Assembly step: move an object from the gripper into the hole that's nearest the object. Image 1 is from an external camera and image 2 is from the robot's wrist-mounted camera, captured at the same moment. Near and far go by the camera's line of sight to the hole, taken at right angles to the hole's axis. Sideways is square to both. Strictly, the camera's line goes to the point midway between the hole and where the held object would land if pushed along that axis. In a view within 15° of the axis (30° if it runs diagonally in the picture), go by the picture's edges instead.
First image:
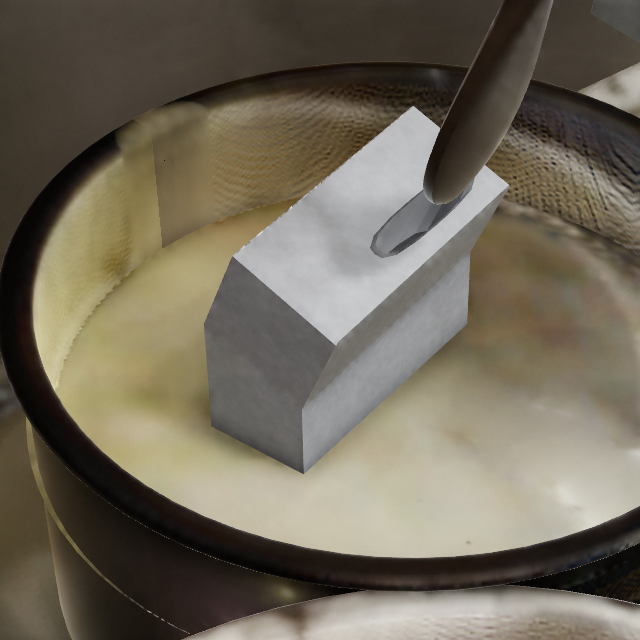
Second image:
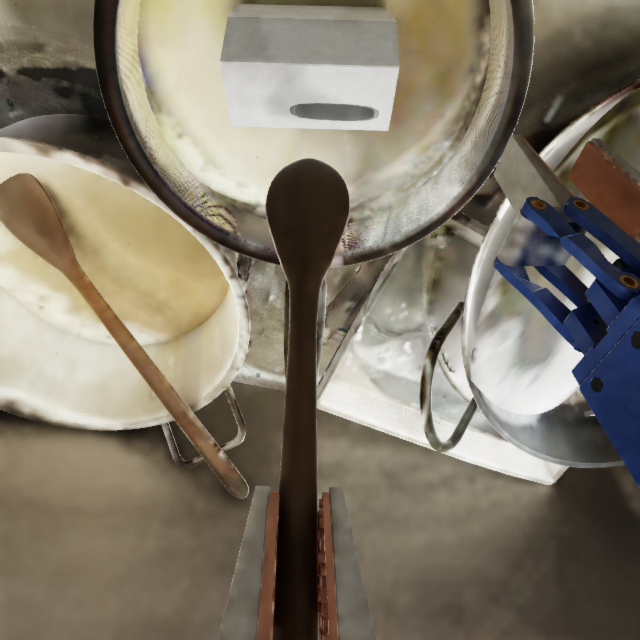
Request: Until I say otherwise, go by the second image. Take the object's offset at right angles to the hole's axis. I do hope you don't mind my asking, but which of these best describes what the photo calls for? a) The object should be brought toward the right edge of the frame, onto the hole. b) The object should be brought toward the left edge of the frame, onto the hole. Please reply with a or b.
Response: a

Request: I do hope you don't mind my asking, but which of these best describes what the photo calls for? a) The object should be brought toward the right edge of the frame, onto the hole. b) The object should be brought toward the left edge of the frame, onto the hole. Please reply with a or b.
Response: a

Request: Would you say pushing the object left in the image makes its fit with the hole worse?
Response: Yes

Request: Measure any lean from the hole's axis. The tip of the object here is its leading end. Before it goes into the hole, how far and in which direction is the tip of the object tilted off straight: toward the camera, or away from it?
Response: 5° away from the camera

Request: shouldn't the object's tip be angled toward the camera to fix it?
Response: yes

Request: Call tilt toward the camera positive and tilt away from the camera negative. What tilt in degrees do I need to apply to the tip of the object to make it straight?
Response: +5°

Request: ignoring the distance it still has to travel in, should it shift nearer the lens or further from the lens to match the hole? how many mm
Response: nearer the lens, 7 mm
